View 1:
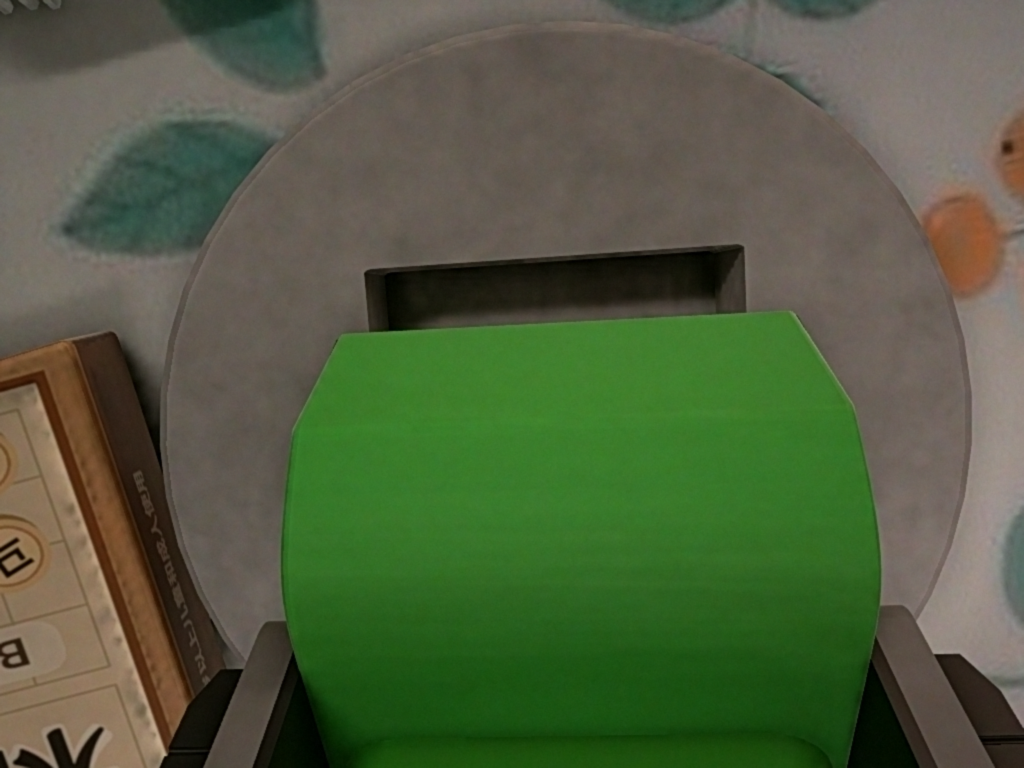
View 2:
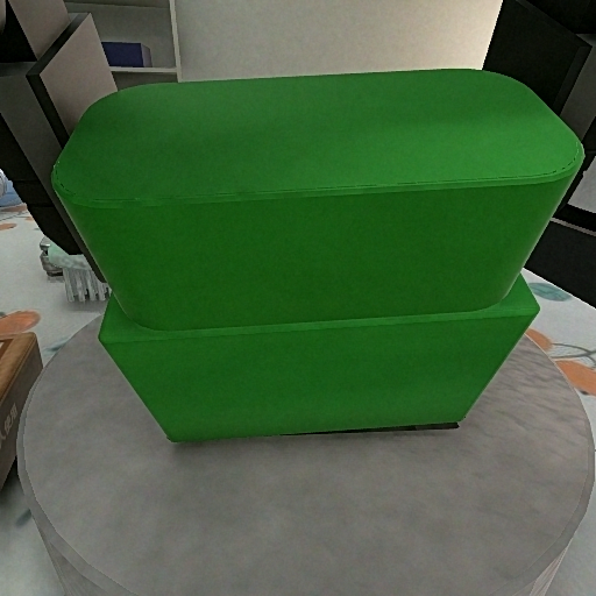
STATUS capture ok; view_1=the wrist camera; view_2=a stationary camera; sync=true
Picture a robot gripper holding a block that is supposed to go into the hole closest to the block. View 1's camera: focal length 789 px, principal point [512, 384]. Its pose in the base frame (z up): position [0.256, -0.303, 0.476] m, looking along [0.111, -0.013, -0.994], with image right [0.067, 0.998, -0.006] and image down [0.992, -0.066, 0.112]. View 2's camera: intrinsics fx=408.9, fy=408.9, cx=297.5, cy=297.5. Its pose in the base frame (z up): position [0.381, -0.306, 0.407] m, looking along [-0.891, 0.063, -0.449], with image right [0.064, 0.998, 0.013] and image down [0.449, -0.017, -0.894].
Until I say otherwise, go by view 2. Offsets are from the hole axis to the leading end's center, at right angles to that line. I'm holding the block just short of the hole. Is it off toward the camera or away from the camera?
It's off toward the camera.
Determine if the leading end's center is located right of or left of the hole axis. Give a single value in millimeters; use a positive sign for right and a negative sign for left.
0
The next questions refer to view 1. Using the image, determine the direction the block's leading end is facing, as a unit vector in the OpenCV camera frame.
[0.04, -0.50, 0.86]
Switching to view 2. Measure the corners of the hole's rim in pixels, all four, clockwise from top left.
[206, 300], [385, 297], [460, 428], [165, 440]
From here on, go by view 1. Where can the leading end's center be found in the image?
[571, 503]
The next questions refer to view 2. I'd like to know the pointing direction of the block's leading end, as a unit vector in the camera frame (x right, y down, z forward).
[0.02, 0.64, 0.77]
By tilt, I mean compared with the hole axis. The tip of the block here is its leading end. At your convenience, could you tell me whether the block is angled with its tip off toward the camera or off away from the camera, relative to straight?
Away
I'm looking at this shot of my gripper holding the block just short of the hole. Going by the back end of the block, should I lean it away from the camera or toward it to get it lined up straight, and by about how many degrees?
Away from the camera, 23.7°
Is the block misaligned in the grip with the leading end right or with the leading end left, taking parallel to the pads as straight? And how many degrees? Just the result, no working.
Right, 0.2°
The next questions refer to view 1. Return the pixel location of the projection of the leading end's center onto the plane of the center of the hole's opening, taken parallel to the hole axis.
[565, 480]
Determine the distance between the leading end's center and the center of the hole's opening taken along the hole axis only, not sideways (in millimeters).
15 mm
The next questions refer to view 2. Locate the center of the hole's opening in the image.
[304, 350]
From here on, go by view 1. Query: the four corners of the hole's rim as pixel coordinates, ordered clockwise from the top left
[363, 269], [744, 243], [756, 613], [395, 635]
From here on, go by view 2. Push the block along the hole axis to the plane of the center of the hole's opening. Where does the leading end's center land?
[305, 362]
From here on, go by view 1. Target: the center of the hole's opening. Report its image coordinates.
[564, 445]
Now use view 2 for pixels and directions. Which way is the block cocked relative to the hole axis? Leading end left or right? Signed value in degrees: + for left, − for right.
-1.3
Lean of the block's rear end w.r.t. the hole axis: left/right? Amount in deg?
Left, 1.3°
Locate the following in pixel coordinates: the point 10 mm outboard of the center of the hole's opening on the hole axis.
[305, 320]
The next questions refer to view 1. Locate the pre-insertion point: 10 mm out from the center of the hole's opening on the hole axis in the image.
[568, 457]
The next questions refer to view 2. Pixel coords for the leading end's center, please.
[306, 314]
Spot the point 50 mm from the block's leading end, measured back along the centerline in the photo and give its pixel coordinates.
[304, 128]
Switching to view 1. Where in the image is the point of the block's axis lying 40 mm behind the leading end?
[580, 729]
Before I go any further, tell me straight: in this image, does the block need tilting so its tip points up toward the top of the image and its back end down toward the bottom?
No
